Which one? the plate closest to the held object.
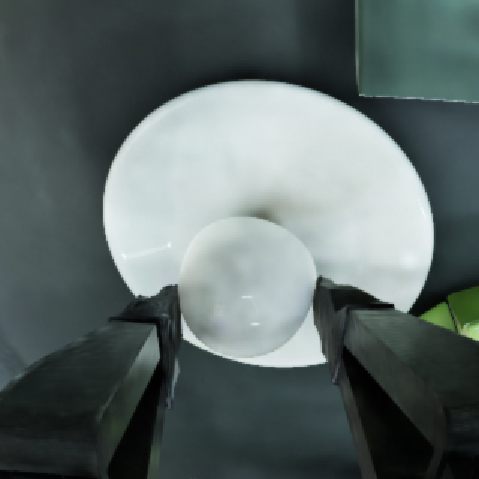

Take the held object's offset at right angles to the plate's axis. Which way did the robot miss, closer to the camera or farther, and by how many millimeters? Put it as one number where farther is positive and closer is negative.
+3.5 mm

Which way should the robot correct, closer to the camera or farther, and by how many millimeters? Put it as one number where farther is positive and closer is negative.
-3.5 mm
